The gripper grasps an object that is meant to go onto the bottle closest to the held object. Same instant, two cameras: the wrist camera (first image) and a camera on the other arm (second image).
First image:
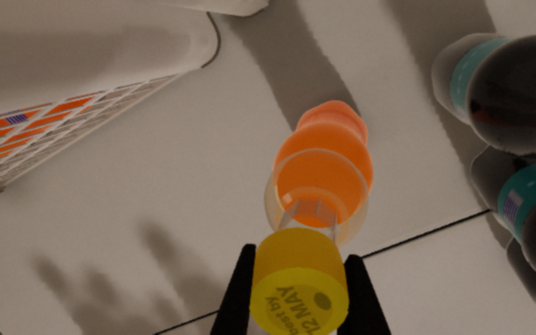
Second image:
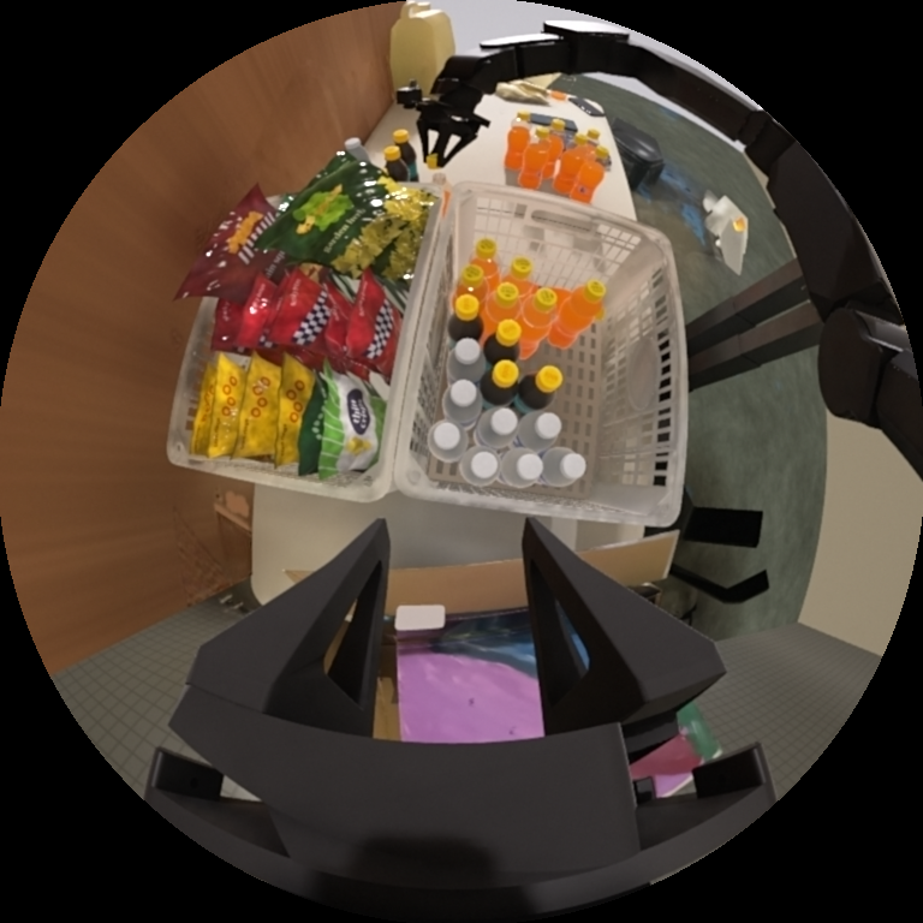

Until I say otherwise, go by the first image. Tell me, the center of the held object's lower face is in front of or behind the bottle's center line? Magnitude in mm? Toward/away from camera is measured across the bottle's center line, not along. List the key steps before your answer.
The first image: leading end at (297, 263), bottle at (306, 239)
The second image: leading end at (436, 166), bottle at (439, 176)
Let g be the gap along the axis, d the offset away from the first image's camera, and s the offset to the right in the first image
s ≈ -1.1 mm
In the first image it looks 7.8 mm out along the axis: 0.5 g + 0.87 d + 0.01 s = 7.8
In the second image it looks 17.6 mm out along the axis: 0.8 g + 0.38 d + 0.47 s = 17.6
Solving: g = 25.3 mm, d = -5.6 mm
Final answer: in front, 5.6 mm

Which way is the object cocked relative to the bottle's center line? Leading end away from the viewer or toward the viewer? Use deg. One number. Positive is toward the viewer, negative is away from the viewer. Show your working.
Leading end at (297, 263)
10 mm back along its center line: (298, 286)
If it were straight, that would be at (292, 281)
The difference has a component of 3.1 px away from the viewer
At about 2.87 px/mm, that's 3.1 / 2.87 = 1.1 mm
Its rear end leans asin(1.1 / 10) = 6° that way, so its leading end points toward the viewer
Final answer: +6

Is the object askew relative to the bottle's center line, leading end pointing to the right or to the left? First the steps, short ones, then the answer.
Leading end at (297, 263)
10 mm back along its center line: (298, 286)
If it were straight, that would be at (292, 281)
The difference has a component of 6.4 px to the right
At about 3.46 px/mm, that's 6.4 / 3.46 = 1.8 mm
Its rear end leans asin(1.8 / 10) = 10° that way, so its leading end points to the left
Final answer: left

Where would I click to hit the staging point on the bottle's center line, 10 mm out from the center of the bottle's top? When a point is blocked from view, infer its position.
(303, 253)

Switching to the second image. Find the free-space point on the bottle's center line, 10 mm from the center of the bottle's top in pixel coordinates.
(438, 171)

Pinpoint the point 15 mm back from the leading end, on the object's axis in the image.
(435, 158)

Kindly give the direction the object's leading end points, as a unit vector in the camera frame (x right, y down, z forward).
[0.02, 0.24, 0.97]

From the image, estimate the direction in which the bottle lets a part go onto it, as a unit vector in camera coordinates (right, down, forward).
[-0.02, 0.03, 1.00]

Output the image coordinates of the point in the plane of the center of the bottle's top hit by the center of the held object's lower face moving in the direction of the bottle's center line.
(436, 177)

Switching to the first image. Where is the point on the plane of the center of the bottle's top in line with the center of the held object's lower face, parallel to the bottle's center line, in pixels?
(306, 226)

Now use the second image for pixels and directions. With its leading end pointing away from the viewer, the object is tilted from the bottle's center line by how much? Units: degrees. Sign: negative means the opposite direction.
-12
